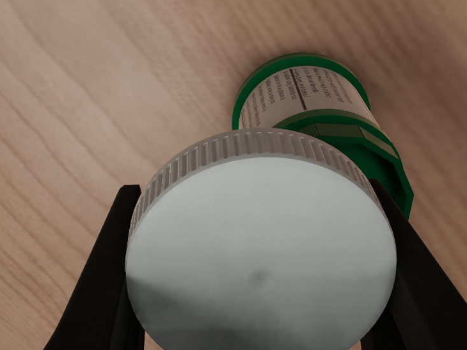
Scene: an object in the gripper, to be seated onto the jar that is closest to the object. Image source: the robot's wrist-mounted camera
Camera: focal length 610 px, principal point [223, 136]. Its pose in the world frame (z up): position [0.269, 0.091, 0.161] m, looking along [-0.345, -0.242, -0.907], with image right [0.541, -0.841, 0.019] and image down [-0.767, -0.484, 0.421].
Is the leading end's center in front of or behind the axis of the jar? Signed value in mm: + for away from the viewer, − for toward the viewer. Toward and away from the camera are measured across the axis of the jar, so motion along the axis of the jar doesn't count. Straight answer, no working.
-15.1
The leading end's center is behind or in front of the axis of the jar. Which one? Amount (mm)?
15.1 mm in front
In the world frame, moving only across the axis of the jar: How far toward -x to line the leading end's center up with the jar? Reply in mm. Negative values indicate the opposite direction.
-0.2
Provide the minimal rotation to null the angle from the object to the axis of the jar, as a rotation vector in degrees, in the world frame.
[0, -1, 0]
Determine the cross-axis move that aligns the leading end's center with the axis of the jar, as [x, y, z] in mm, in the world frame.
[0.2, -20.9, 0.0]
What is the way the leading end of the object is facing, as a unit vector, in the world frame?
[-0.02, 0.01, -1.00]
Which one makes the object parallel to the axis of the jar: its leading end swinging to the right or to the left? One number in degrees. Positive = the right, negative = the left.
1
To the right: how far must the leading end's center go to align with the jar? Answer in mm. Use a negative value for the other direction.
14.5
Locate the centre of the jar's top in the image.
[330, 210]
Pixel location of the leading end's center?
[256, 244]
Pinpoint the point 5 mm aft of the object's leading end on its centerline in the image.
[259, 262]
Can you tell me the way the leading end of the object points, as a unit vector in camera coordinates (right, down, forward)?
[-0.04, -0.41, 0.91]
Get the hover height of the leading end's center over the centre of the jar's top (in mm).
28.1
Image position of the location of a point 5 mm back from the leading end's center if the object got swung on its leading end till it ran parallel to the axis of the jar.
[258, 262]
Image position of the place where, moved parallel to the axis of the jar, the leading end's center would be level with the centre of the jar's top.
[247, 163]
